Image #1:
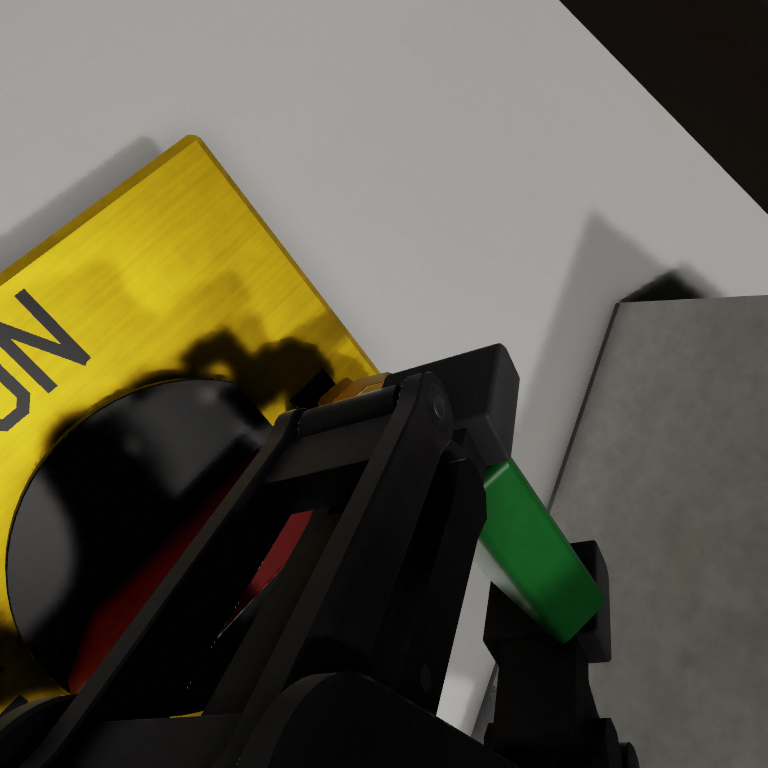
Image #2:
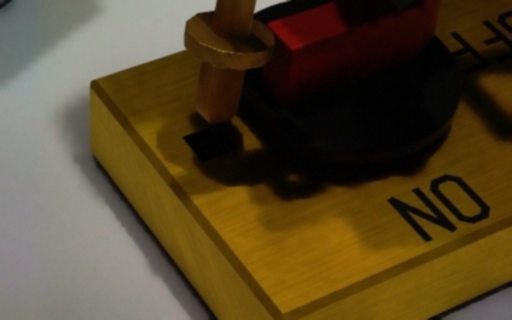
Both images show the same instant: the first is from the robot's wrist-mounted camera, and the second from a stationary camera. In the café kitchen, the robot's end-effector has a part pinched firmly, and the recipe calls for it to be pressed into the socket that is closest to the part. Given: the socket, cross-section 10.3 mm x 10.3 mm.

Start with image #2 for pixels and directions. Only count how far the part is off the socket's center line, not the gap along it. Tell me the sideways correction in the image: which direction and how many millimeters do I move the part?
Left, 0.7 mm
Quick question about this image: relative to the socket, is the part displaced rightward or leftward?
It's displaced rightward.
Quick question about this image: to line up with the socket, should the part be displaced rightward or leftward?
It should be displaced leftward.
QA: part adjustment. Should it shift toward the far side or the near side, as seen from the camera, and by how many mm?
Far side, 1.6 mm
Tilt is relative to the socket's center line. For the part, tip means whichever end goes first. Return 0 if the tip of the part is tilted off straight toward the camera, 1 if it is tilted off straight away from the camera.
0
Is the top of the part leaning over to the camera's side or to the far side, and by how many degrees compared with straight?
To the far side, 11 degrees.
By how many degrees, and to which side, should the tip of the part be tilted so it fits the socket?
6° to the right
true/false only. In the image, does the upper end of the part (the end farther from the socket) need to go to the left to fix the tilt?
true
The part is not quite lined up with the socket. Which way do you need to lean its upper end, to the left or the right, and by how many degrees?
To the left, 6°
